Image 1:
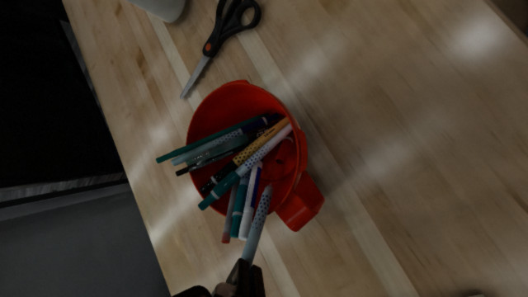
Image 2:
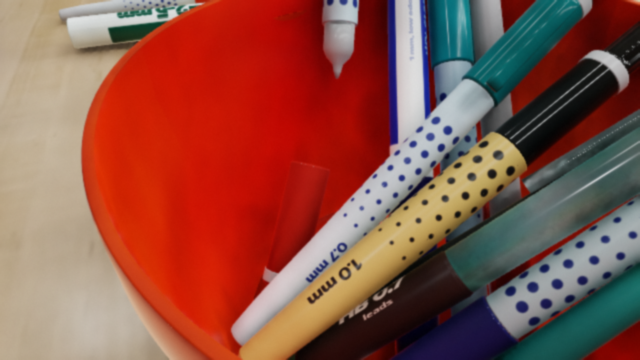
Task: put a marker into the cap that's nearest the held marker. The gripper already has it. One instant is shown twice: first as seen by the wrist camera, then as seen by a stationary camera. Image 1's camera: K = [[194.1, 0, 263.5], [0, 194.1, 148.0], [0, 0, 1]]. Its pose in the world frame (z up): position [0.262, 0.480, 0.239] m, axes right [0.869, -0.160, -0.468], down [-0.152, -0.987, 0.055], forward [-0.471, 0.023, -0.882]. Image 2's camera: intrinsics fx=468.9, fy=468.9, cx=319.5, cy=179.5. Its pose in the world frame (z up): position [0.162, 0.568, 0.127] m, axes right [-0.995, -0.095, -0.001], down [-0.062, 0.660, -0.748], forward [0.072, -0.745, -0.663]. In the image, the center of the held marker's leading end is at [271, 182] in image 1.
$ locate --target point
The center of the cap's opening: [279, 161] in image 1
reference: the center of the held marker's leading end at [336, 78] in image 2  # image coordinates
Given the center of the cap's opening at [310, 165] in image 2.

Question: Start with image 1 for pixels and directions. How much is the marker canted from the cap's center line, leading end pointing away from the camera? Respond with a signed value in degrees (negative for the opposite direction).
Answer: 12
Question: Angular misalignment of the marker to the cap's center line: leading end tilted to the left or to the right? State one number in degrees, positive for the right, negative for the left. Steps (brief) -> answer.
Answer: Leading end at [271, 182]
50 mm back along its center line: [256, 228]
If it were straight, that would be at [252, 230]
The difference has a component of 3.5 px to the right
At about 1.16 px/mm, that's 3.5 / 1.16 = 3.0 mm
Its rear end leans asin(3.0 / 50) = 3° that way, so its leading end points to the left
Answer: -3
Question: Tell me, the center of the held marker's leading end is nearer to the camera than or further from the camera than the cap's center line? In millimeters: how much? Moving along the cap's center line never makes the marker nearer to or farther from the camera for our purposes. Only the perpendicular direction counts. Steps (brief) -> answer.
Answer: Image 1: leading end at [271, 182], cap at [279, 161]
Image 2: leading end at [336, 78], cap at [310, 165]
Let g be the gap along the axis, d the offset away from image 1's camera, and s the offset to the right in image 1
s ≈ -0.1 mm
In image 1 it looks 23.4 mm out along the axis: 0.84 g + 0.54 d = 23.4
In image 2 it looks 26.0 mm out along the axis: 1.0 g - 0.04 d - 0.04 s = 26.0
Solving: g = 26.1 mm, d = 2.7 mm
Answer: further, 2.7 mm
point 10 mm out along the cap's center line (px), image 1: [276, 169]
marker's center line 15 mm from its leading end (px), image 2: [339, 24]
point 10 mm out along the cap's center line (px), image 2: [318, 130]
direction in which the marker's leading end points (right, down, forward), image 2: [-0.05, 1.00, 0.08]
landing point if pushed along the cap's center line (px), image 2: [316, 167]
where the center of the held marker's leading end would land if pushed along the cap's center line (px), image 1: [279, 163]
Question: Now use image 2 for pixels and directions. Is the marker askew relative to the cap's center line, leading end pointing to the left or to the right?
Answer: right
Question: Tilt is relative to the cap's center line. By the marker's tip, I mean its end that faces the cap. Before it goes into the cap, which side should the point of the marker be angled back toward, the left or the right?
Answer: It should be angled back toward the left.
